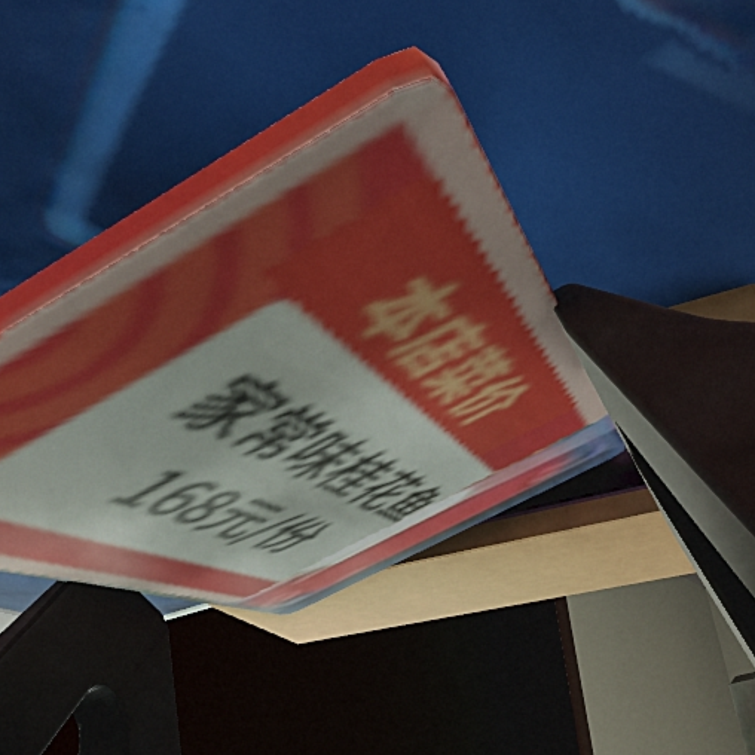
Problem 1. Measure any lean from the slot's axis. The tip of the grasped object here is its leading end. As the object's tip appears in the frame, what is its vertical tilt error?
Tip tilted up
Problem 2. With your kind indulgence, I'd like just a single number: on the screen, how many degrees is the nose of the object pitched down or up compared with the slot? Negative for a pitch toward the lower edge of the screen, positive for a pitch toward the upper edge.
+9°
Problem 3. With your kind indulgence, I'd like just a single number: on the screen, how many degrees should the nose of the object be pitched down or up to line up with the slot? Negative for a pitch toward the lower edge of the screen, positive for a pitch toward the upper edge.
-9°
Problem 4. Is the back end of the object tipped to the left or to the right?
right
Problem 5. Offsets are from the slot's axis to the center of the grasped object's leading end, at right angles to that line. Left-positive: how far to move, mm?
1 mm
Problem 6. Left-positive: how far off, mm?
-1 mm
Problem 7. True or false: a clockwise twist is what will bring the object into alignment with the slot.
True
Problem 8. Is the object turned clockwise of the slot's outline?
No.
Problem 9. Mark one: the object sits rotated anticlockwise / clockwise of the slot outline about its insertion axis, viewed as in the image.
anticlockwise
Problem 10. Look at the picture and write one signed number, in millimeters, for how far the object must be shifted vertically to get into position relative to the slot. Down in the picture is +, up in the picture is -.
-5 mm
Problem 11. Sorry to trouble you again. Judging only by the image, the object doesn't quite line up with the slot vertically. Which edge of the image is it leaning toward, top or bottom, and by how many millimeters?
Bottom, 5 mm
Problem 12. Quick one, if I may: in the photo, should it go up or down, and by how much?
Up, 5 mm
